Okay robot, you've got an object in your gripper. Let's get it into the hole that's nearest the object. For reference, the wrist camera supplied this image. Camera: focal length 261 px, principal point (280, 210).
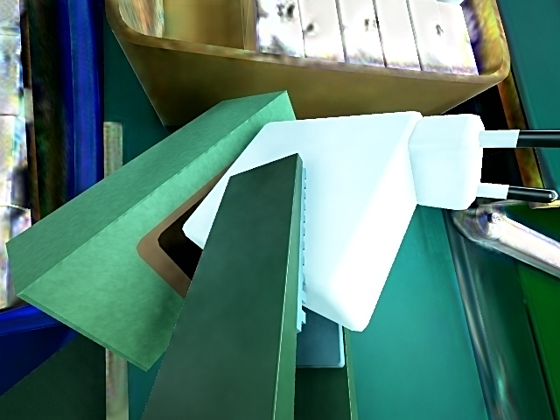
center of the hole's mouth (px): (235, 211)
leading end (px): (243, 190)
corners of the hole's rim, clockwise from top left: (153, 239), (266, 141), (287, 193), (200, 289)
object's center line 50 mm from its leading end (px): (351, 210)
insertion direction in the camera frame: [-0.74, -0.17, 0.65]
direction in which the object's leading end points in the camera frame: [-0.74, -0.16, 0.66]
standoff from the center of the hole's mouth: 2.8 mm
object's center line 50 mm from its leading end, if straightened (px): (351, 211)
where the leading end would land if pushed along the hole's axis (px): (239, 189)
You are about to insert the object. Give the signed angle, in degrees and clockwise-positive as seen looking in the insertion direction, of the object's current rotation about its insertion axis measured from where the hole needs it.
-10.1°
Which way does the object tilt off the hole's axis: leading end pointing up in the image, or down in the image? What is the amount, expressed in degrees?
down, 0.5°
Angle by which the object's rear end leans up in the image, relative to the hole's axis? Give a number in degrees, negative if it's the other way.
0.5
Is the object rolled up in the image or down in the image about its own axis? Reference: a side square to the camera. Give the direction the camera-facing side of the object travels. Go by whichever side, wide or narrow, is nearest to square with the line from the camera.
up
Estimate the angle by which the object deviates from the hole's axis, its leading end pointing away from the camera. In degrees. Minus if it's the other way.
0.2
